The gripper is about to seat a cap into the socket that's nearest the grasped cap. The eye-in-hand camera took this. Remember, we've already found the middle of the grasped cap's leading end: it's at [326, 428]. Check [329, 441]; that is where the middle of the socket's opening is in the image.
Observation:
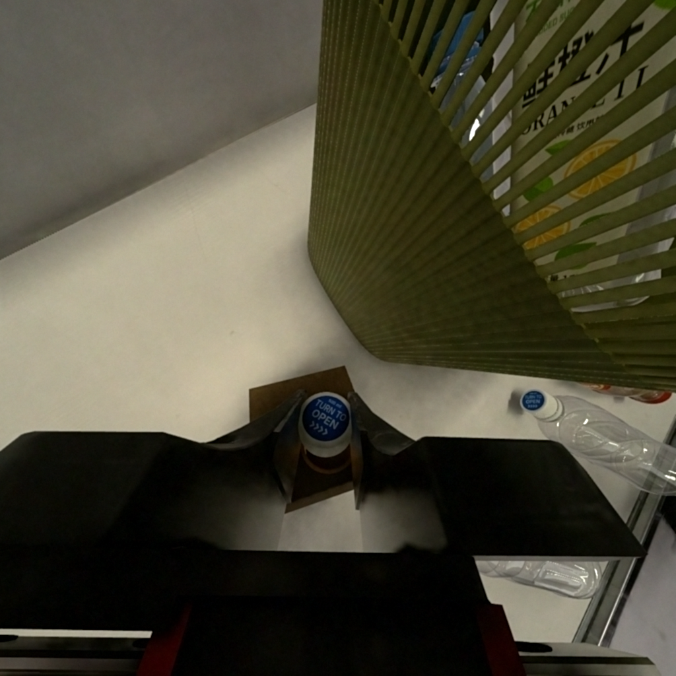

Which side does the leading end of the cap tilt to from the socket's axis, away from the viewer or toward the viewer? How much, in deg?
1 degree away

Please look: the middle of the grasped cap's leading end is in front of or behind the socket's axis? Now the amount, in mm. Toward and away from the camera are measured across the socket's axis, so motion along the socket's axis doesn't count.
0.3 mm in front

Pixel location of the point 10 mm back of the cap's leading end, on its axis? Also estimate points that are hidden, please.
[326, 420]

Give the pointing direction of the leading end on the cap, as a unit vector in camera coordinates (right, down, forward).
[-0.03, 0.69, 0.72]

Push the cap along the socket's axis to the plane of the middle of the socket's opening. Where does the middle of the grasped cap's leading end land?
[328, 441]

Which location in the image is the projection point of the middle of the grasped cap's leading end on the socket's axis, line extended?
[327, 427]
